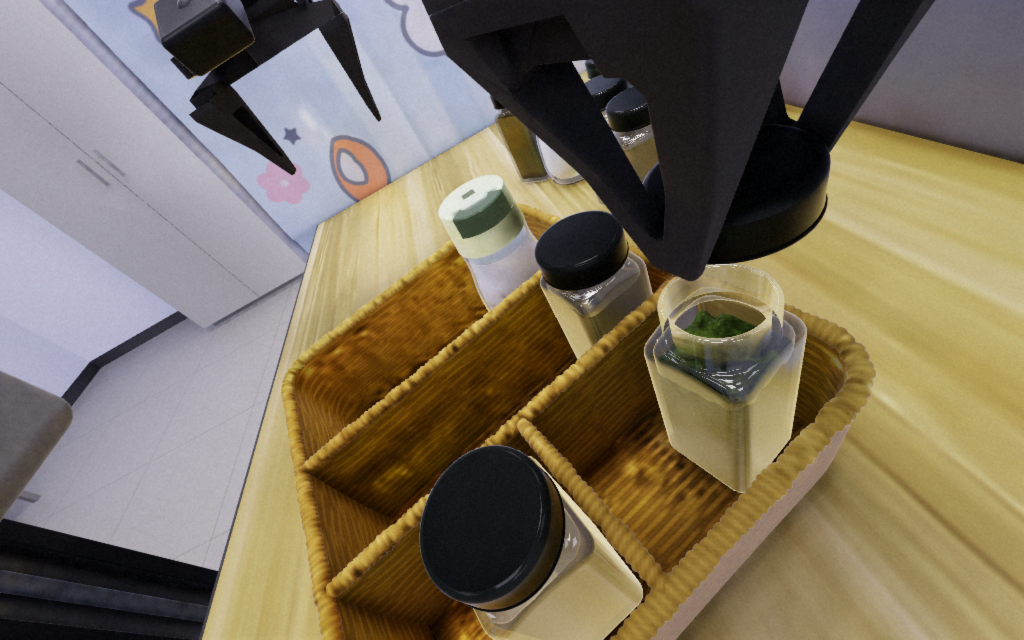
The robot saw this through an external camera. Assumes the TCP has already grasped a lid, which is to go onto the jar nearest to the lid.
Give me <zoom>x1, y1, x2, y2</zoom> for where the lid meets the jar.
<zoom>590, 130, 910, 450</zoom>
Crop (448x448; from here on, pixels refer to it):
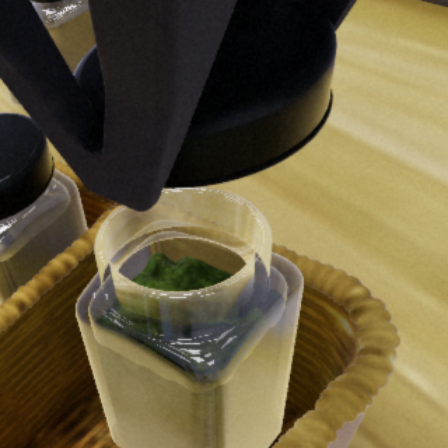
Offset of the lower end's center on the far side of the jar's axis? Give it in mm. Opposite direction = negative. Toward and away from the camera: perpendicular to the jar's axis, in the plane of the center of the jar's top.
2.9
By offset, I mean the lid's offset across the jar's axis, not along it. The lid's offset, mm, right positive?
4.6 mm
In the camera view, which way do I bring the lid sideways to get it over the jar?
To the left
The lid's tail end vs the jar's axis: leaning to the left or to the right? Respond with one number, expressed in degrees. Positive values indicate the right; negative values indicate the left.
0
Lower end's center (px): (192, 113)
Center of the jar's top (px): (176, 237)
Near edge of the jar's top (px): (179, 300)
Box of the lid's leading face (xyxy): [79, 49, 331, 189]
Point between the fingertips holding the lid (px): (198, 131)
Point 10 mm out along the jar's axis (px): (173, 207)
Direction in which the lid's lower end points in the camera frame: [0.40, 0.64, 0.65]
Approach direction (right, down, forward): [0.40, 0.64, 0.65]
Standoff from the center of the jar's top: 32.5 mm
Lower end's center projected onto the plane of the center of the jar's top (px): (197, 226)
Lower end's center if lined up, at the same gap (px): (166, 127)
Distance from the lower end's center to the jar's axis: 5.5 mm
